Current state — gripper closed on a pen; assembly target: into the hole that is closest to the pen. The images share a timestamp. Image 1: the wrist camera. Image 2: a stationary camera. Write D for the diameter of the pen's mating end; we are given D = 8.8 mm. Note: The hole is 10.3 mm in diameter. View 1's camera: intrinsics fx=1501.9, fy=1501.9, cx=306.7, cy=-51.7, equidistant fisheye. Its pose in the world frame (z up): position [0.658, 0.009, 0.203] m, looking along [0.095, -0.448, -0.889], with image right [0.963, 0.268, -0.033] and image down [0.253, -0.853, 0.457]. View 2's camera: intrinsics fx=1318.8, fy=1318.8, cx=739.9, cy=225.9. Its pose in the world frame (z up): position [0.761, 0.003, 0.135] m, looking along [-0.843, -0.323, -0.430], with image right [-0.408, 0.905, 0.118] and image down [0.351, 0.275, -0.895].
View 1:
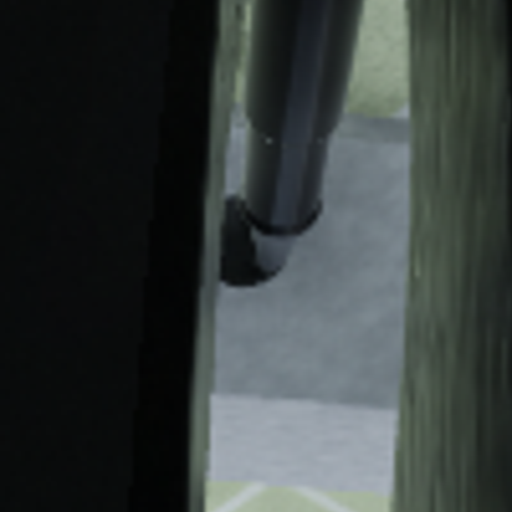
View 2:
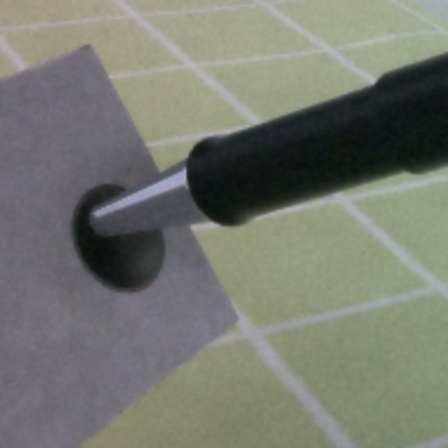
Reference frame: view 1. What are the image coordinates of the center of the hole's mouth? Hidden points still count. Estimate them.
[241, 240]
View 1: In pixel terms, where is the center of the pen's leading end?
[272, 257]
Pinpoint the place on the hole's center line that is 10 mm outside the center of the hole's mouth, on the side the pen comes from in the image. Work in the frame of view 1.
[245, 204]
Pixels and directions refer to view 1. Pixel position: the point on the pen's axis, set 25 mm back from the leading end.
[285, 157]
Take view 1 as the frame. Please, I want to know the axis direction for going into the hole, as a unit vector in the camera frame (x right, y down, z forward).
[-0.08, 0.56, 0.83]
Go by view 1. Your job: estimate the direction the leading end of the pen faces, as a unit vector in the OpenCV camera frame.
[-0.07, 0.57, 0.82]
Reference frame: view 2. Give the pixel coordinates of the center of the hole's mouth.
[119, 238]
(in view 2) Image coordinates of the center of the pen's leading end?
[101, 221]
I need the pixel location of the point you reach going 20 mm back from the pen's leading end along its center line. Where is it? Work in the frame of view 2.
[260, 170]
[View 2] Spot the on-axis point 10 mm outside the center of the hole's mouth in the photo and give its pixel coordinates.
[193, 214]
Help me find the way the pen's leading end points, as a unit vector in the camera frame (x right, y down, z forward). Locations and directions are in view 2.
[-0.91, 0.23, 0.36]
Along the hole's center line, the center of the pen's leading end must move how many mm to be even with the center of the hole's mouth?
3 mm
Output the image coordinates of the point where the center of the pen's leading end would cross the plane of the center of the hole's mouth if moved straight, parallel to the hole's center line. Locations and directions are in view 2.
[81, 227]
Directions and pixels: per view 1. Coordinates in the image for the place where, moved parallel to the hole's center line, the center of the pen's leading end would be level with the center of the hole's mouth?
[270, 266]
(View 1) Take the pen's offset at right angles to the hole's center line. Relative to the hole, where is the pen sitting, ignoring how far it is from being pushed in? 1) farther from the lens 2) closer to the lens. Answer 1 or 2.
2
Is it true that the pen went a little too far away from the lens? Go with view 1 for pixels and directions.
No
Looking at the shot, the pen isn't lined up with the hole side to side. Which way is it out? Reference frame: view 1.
Right
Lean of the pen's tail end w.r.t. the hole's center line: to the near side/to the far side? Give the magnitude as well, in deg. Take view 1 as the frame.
0°
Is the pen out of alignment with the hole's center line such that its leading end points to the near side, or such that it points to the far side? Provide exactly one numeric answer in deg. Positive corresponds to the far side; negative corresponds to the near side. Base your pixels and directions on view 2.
-1
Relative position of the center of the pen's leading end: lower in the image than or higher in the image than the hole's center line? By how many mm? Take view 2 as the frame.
2 mm higher
